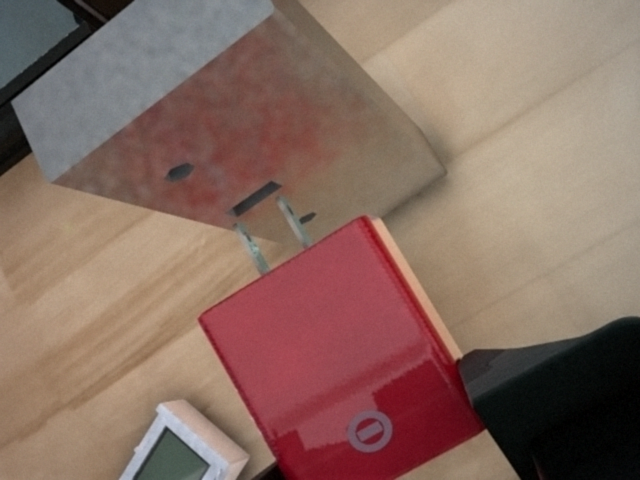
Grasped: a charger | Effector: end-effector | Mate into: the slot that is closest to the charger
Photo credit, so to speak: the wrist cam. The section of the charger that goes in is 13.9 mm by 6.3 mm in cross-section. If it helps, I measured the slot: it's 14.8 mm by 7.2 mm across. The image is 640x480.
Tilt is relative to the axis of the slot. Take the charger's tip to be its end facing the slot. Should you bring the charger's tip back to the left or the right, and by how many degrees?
The right, 2°
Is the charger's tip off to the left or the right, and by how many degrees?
The left, 2°
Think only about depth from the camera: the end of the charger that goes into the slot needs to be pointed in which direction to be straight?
Away from the camera
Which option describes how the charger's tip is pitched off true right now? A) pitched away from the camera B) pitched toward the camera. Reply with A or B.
B
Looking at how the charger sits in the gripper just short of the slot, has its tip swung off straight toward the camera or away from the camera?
Its tip has swung 10° toward the camera.
